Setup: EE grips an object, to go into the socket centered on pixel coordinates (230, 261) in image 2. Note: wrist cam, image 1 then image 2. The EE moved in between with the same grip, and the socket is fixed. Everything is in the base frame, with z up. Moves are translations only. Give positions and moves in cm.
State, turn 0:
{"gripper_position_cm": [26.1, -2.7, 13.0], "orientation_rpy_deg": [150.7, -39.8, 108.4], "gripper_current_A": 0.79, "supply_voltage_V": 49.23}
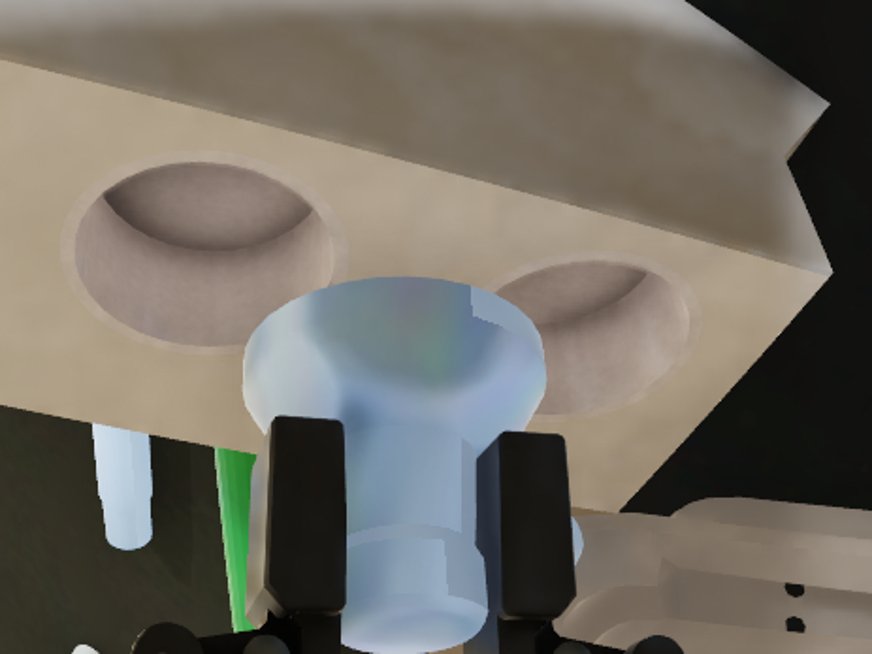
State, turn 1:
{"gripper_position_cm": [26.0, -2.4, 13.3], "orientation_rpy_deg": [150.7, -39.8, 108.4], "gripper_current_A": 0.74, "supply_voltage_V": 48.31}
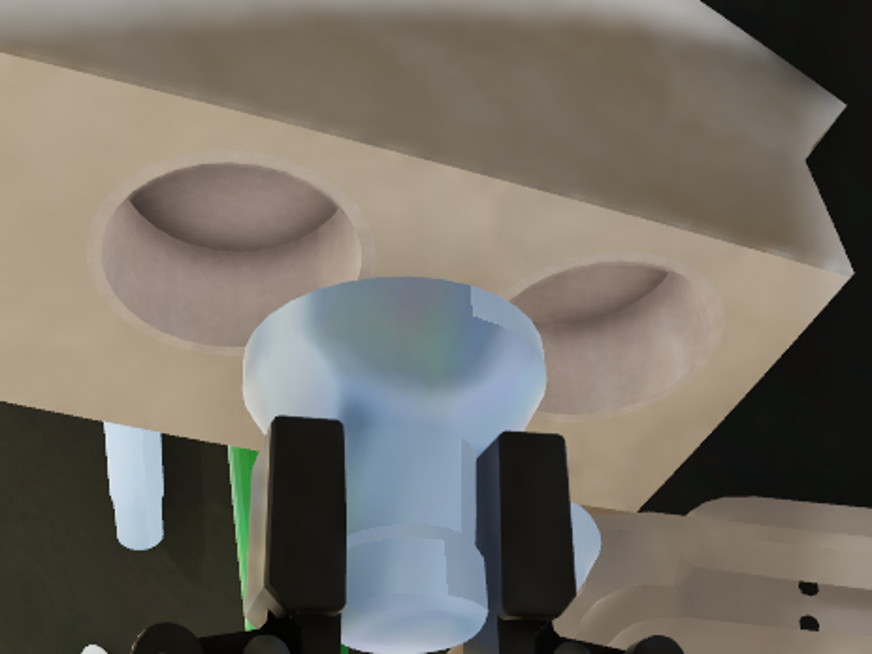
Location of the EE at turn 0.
[26.1, -2.7, 13.0]
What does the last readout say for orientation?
[150.7, -39.8, 108.4]
